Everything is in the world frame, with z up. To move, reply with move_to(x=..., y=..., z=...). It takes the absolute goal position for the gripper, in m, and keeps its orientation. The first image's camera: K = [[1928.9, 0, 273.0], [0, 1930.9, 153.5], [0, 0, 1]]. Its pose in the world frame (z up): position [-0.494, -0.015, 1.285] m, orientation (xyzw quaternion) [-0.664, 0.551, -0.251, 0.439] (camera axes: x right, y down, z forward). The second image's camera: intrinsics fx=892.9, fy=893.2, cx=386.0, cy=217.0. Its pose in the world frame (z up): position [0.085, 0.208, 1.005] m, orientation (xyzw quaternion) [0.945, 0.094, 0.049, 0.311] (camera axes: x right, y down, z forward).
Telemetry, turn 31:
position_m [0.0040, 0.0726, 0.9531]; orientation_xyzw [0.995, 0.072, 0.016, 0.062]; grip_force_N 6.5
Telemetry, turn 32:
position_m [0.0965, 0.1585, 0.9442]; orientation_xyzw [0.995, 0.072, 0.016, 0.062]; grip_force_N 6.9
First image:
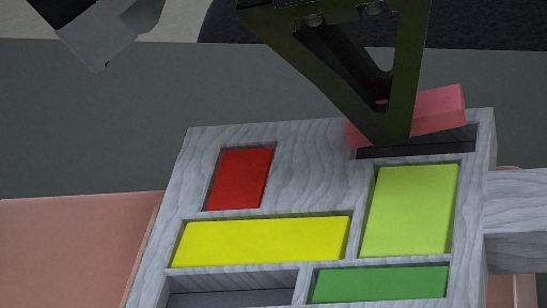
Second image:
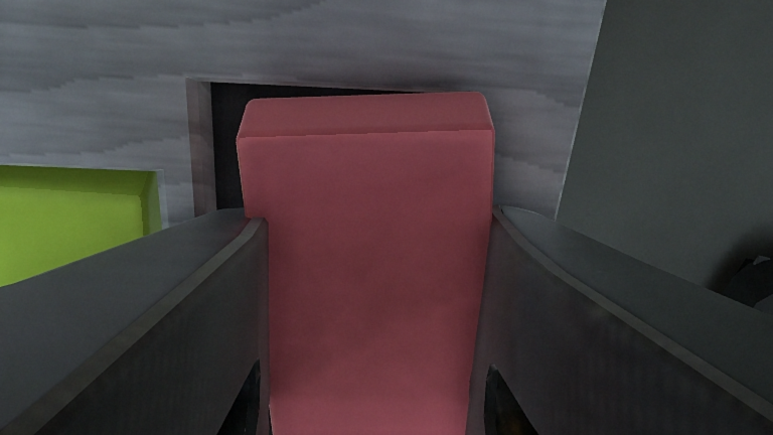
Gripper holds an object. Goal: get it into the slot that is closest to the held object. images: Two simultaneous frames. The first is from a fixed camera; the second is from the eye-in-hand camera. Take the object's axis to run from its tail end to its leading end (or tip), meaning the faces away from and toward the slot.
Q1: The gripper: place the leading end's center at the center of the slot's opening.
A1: move_to(x=0.0919, y=0.1557, z=0.9407)

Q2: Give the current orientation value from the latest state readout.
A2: [0.995, 0.072, 0.016, 0.062]

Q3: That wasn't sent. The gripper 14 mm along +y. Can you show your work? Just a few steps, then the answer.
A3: Now at [0.0965, 0.1585, 0.9442]
Move by [0.0000, 0.0140, 0.0000]
x: 0.0965 + 0.0000 = 0.0965
y: 0.1585 + 0.0140 = 0.1725
z: 0.9442 + 0.0000 = 0.9442
=> move_to(x=0.0965, y=0.1725, z=0.9442)
